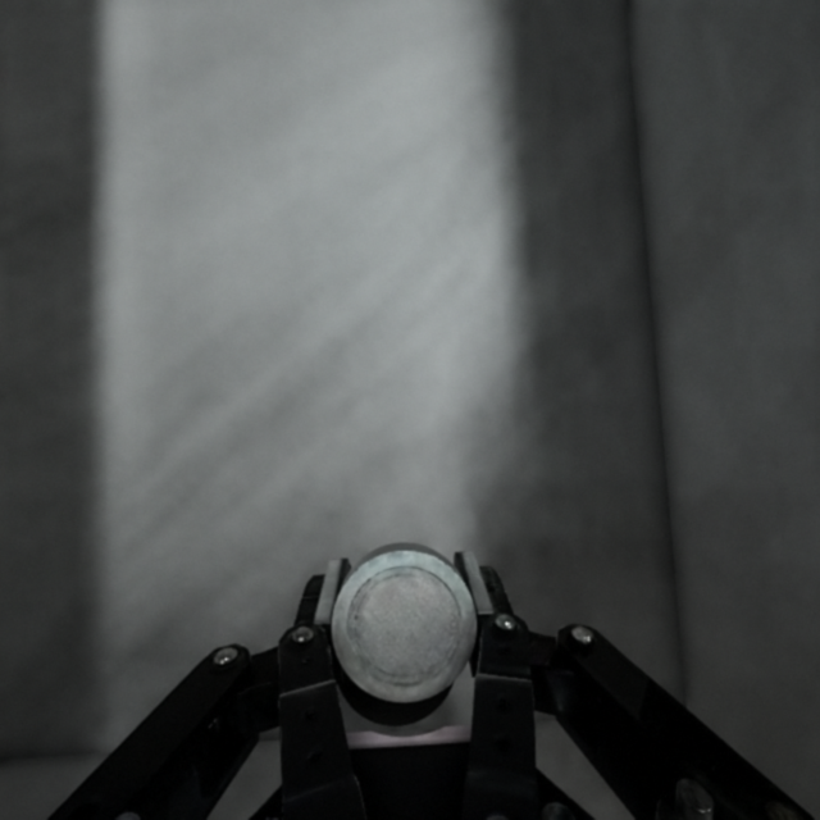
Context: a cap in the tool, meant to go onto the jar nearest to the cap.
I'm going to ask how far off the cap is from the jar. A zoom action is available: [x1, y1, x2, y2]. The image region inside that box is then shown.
[180, 290, 570, 680]
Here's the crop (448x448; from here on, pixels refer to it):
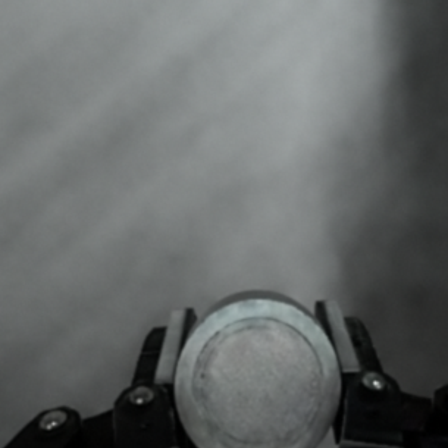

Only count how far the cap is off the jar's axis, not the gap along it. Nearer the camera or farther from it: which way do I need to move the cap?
Farther from it.

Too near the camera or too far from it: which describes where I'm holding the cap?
Too near the camera.
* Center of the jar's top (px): [248, 426]
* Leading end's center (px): [257, 368]
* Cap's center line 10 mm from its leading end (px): [258, 381]
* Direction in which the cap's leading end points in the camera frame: [-0.03, 0.09, 1.00]
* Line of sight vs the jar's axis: 23°
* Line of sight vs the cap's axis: 18°
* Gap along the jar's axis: 13.4 mm
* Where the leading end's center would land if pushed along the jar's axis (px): [255, 352]
